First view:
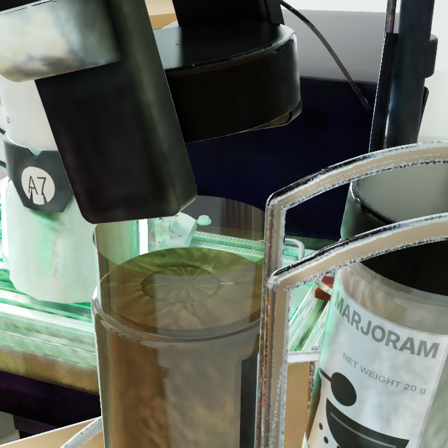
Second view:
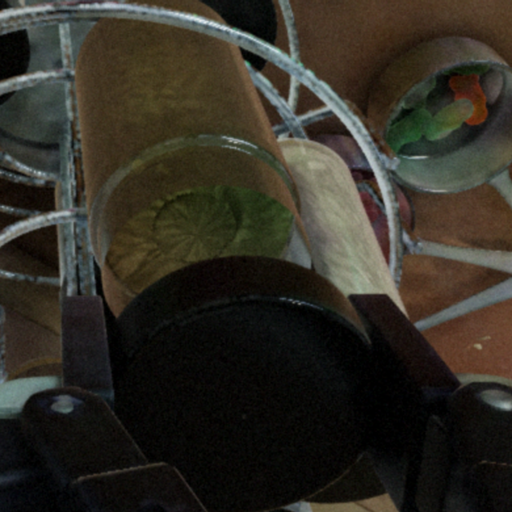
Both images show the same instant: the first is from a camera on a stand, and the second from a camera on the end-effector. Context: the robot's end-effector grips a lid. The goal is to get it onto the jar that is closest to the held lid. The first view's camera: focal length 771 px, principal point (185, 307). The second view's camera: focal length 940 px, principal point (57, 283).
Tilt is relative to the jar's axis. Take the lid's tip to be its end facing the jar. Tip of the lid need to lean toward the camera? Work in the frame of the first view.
No

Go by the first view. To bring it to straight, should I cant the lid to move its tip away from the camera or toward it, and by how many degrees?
Tip away from the camera, 2°

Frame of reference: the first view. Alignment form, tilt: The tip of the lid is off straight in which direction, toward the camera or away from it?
The tip is off straight by 2° toward the camera.

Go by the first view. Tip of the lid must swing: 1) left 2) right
1
